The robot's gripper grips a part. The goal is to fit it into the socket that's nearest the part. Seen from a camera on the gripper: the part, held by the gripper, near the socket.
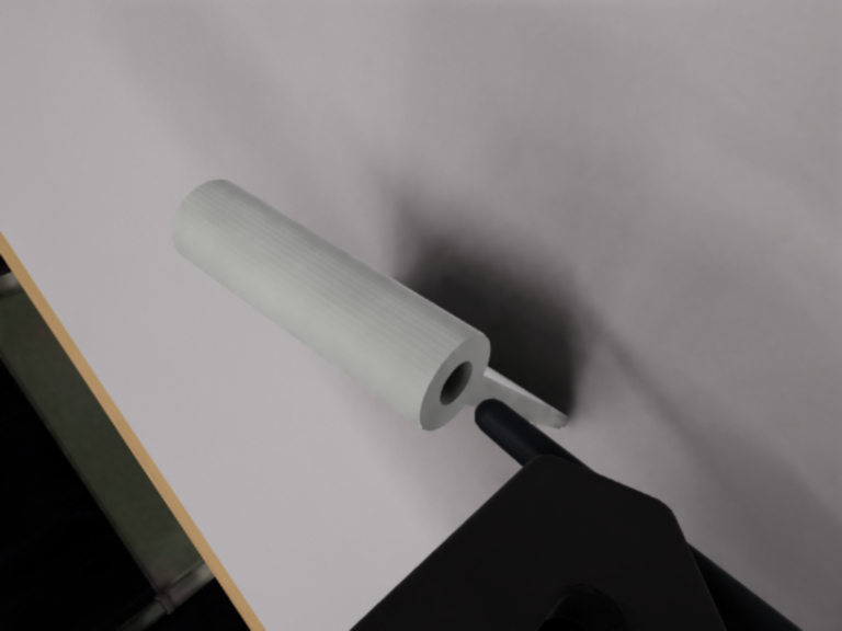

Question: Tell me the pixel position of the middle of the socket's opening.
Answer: (456,383)
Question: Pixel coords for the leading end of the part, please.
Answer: (479,405)
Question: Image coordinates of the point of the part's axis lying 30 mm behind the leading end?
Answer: (711,595)
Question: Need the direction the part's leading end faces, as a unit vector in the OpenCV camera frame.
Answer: [-0.71, -0.56, 0.42]
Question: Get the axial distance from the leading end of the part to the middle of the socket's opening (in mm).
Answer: 4.0 mm
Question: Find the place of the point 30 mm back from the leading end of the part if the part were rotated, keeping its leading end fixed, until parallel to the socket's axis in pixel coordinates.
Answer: (728,572)
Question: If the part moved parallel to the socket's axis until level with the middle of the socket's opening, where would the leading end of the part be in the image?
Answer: (452,387)
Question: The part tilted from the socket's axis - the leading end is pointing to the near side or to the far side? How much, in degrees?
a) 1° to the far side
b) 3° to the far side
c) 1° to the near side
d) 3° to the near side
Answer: d
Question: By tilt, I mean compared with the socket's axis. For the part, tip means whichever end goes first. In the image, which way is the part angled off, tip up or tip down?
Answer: Tip up
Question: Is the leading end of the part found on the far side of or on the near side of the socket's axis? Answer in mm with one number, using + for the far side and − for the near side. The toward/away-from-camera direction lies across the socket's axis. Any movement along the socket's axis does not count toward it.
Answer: -0.3
